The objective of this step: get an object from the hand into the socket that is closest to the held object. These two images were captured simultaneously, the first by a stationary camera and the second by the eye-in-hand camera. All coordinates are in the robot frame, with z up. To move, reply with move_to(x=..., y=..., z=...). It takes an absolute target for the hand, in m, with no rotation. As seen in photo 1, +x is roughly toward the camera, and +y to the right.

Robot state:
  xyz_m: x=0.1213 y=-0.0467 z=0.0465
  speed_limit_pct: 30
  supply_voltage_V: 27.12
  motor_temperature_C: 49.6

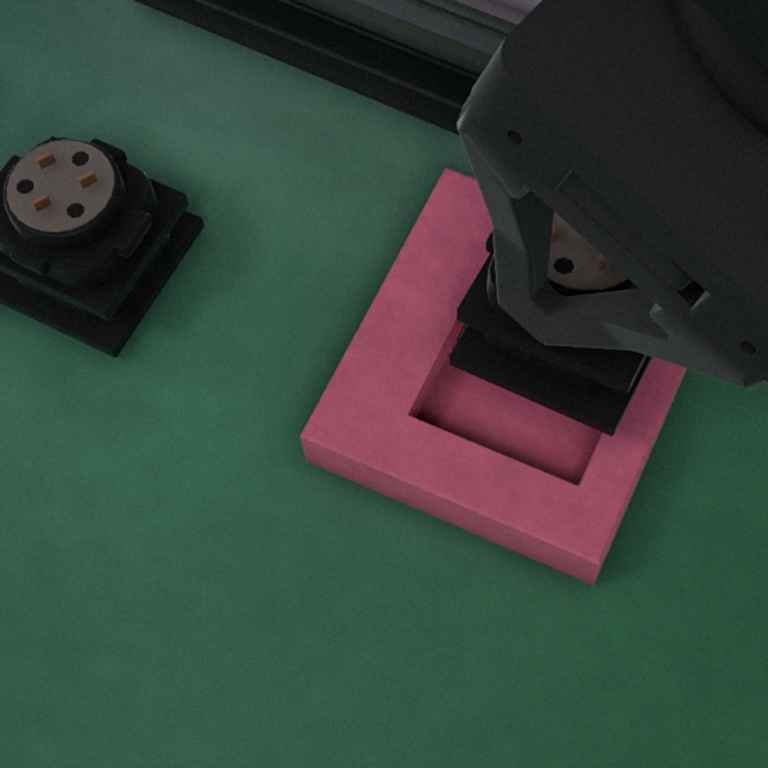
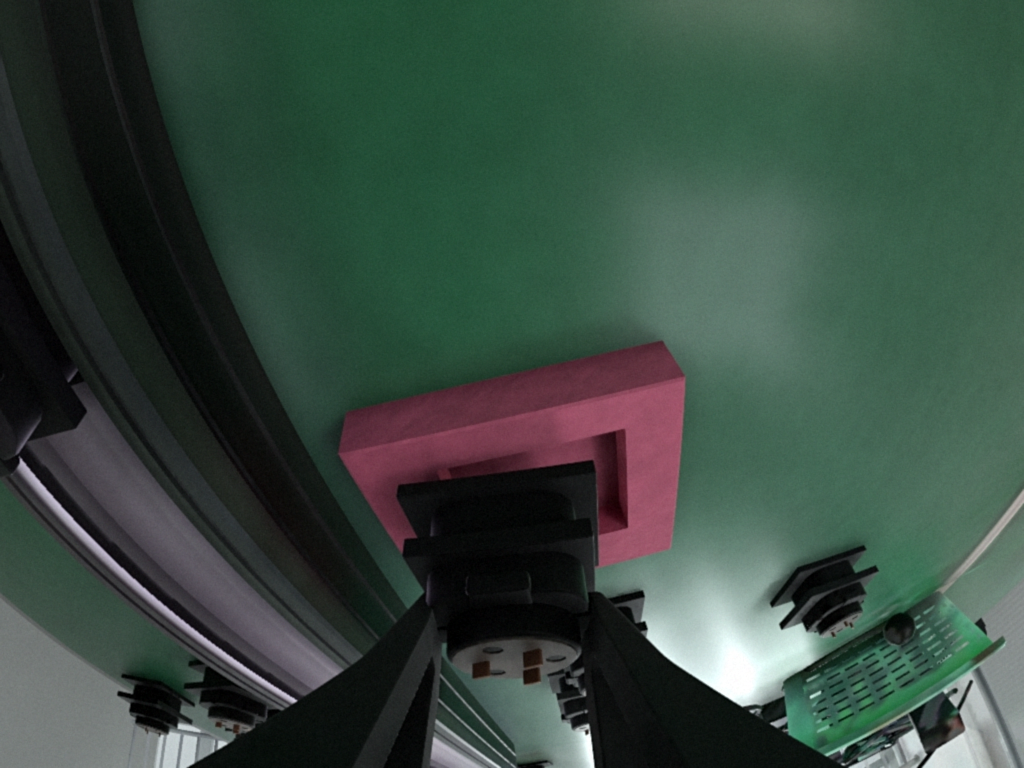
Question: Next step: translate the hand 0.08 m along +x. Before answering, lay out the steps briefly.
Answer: Now at x=0.1213 y=-0.0467 z=0.0465
Move by x=0.0800 y=0.0000 z=0.0000
x: 0.1213 + 0.0800 = 0.2013
y: -0.0467 + 0.0000 = -0.0467
z: 0.0465 + 0.0000 = 0.0465
=> move_to(x=0.2013, y=-0.0467, z=0.0465)

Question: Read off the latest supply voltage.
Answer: 27.12 V

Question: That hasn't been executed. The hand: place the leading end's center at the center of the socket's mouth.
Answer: move_to(x=0.1279, y=-0.0555, z=0.0385)
